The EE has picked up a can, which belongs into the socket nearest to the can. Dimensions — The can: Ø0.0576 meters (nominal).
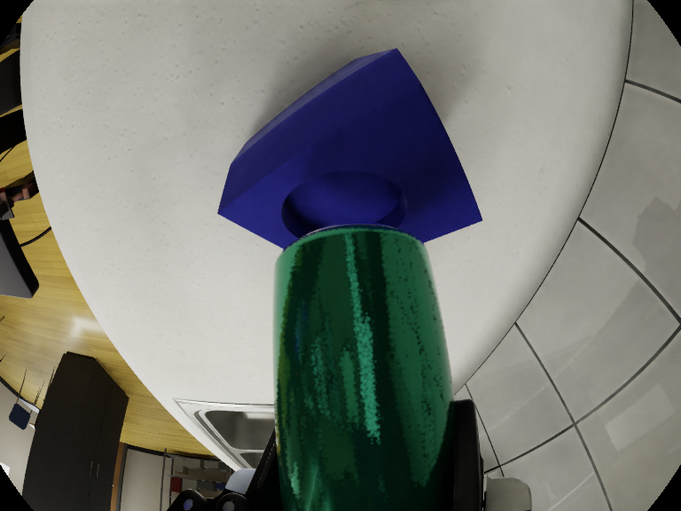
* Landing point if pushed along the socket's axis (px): (346, 201)
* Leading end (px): (350, 255)
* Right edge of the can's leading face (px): (412, 249)
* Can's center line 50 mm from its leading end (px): (363, 391)
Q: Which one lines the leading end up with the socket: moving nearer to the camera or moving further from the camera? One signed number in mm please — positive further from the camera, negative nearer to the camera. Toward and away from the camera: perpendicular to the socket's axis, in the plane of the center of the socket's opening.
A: 11
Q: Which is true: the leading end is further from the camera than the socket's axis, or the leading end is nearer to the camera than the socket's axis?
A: Nearer
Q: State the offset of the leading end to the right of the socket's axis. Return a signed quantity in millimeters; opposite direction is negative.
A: 1
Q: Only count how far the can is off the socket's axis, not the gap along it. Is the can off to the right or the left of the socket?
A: It's off to the right.
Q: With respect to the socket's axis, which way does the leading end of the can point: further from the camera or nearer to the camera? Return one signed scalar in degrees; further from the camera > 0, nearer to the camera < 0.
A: -2.0
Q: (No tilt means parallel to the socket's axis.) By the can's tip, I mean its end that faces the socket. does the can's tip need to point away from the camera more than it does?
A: yes
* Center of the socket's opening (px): (344, 216)
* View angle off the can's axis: 63.4°
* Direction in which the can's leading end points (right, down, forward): [-0.07, -0.89, 0.45]
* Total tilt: 2.2°
